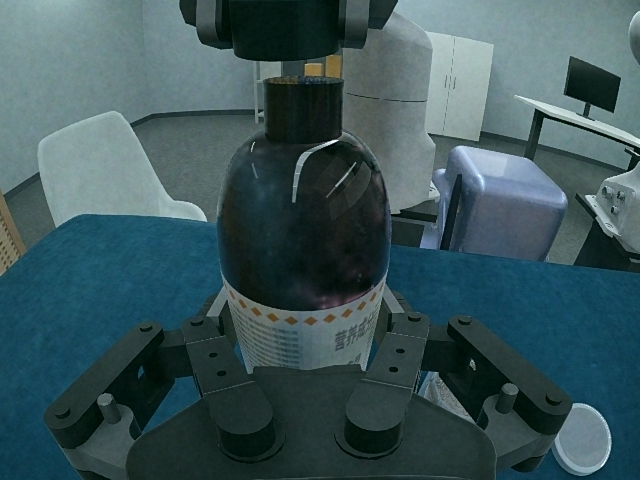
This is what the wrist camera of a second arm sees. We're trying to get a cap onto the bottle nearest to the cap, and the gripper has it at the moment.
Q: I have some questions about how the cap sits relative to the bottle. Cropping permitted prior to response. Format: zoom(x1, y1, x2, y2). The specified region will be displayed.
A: zoom(200, 0, 440, 240)
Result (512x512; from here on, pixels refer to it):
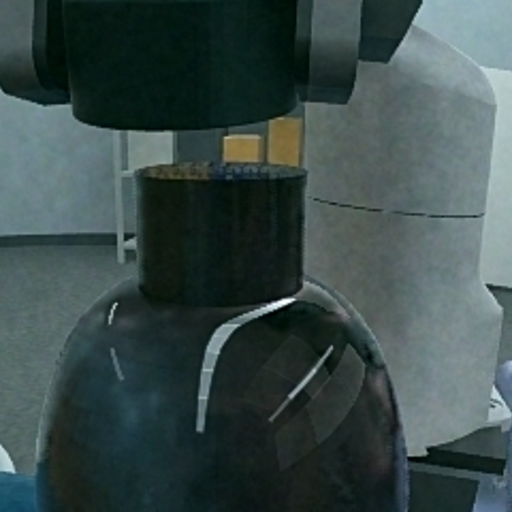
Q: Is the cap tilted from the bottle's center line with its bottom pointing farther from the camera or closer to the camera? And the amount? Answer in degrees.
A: Farther, 13.5°
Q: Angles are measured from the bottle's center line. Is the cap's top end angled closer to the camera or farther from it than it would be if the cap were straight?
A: It's angled closer to the camera.
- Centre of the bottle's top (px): (220, 168)
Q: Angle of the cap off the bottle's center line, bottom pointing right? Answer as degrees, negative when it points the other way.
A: 1.2
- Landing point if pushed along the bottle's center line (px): (185, 174)
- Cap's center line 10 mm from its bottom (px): (183, 26)
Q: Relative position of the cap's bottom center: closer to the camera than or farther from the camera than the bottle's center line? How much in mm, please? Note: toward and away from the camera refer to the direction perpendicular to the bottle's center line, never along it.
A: Unclear from this view: probably between 14.0 mm closer and 1.0 mm closer. A closer look or another angle would help.
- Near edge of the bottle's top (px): (223, 178)
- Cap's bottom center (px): (185, 102)
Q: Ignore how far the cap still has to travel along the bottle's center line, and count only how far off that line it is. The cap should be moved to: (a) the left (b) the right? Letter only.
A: b
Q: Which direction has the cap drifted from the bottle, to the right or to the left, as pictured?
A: It has drifted to the left.
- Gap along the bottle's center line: 9.6 mm
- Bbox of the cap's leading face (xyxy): [72, 80, 298, 132]
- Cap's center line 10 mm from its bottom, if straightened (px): (185, 26)
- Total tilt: 13.6°
